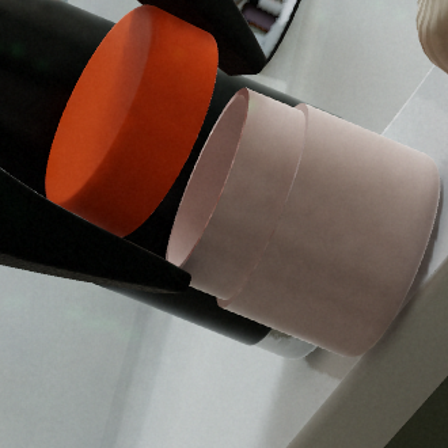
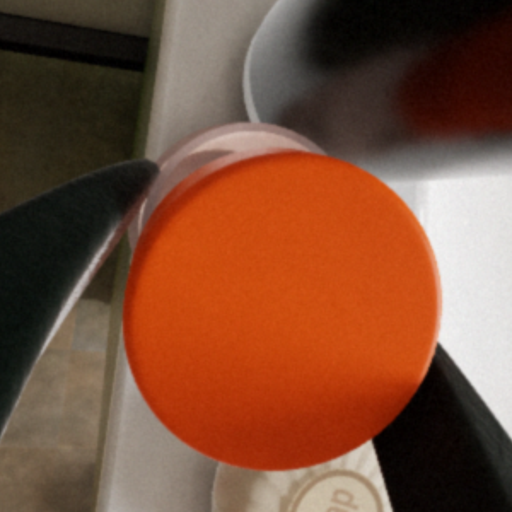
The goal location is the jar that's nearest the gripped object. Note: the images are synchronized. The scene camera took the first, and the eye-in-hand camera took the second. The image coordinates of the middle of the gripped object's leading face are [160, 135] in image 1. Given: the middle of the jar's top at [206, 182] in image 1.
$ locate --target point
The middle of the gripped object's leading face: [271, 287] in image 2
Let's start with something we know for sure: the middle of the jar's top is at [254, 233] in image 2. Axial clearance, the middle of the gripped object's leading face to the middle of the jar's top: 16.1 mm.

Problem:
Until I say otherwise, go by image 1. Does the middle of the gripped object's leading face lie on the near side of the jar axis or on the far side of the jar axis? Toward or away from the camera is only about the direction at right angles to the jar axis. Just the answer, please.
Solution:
Near side

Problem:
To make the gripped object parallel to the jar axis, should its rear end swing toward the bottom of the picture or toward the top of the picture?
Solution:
Down

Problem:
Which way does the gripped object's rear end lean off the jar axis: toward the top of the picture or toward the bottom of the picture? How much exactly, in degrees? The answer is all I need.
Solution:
3 degrees up

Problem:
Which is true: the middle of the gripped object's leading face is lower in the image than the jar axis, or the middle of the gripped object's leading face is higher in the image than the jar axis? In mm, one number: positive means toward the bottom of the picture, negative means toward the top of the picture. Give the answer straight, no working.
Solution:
-6.4

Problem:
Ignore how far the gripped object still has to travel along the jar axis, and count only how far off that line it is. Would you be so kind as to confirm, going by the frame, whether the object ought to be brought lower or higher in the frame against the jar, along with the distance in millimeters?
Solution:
Lower, 6.4 mm

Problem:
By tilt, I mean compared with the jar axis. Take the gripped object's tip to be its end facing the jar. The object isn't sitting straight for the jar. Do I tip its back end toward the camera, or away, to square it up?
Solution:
Away

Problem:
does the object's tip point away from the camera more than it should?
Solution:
yes
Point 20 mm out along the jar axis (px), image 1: [132, 152]
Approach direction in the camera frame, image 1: [0.91, 0.37, 0.16]
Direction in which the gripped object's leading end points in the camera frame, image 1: [0.86, 0.40, 0.30]
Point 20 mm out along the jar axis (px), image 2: [278, 240]
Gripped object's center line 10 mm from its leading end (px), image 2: [282, 303]
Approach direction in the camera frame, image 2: [-0.23, 0.05, 0.97]
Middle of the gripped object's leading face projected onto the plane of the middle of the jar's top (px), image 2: [252, 276]
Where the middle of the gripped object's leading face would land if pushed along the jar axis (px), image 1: [221, 160]

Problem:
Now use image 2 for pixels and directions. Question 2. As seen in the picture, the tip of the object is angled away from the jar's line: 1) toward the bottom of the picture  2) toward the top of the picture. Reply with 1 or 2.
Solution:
2

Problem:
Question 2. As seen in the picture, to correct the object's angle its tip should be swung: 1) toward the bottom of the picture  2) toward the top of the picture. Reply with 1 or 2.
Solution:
1
